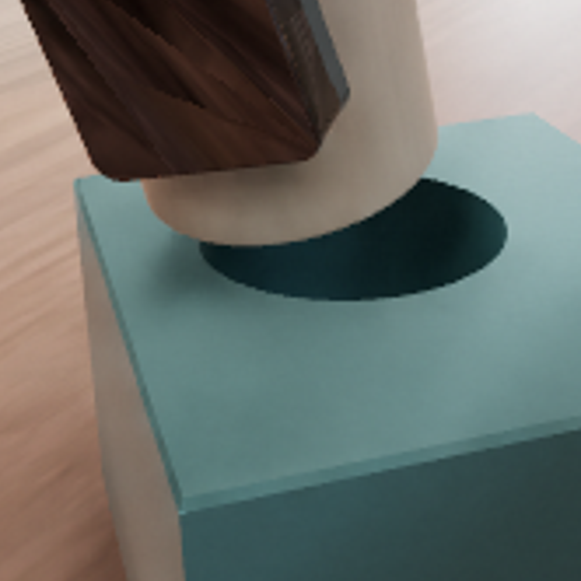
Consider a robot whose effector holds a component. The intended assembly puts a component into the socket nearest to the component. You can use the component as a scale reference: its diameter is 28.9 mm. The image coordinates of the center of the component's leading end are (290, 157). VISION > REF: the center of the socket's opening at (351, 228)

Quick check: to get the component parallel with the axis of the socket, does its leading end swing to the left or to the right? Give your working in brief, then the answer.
Leading end at (290, 157)
10 mm back along its center line: (269, 68)
If it were straight, that would be at (286, 58)
The difference has a component of 16.5 px to the left
At about 10.66 px/mm, that's 16.5 / 10.66 = 1.5 mm
Its upper end leans asin(1.5 / 10) = 9° that way, so its leading end points to the right
So: Left

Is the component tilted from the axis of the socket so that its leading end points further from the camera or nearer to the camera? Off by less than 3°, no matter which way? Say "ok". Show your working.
If it were straight, the component would be seen about 69° from end-on
It's seen about 59° from end-on
Its upper end leans 69 - 59 = 10° nearer to the camera, so its leading end points further from the camera
So: Further

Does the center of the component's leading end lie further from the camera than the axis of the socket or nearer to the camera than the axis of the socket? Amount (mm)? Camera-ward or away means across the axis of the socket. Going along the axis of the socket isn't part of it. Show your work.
Leading end at (290, 157), socket at (351, 228)
Gap along the axis ≈ 8.3 mm
Pushed straight in, it lands at (294, 236)
Its miss has a component of 5.6 px nearer to the camera
Scale that way ≈ 4.24 px/mm
Offset = 5.6 / 4.24 = 1.3 mm
So: 1.3 mm nearer
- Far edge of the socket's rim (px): (345, 171)
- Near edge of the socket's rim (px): (357, 301)
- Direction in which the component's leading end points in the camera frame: [0.21, 0.87, 0.45]
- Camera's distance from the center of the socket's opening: 12.6 cm
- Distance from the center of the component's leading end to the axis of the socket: 5.8 mm
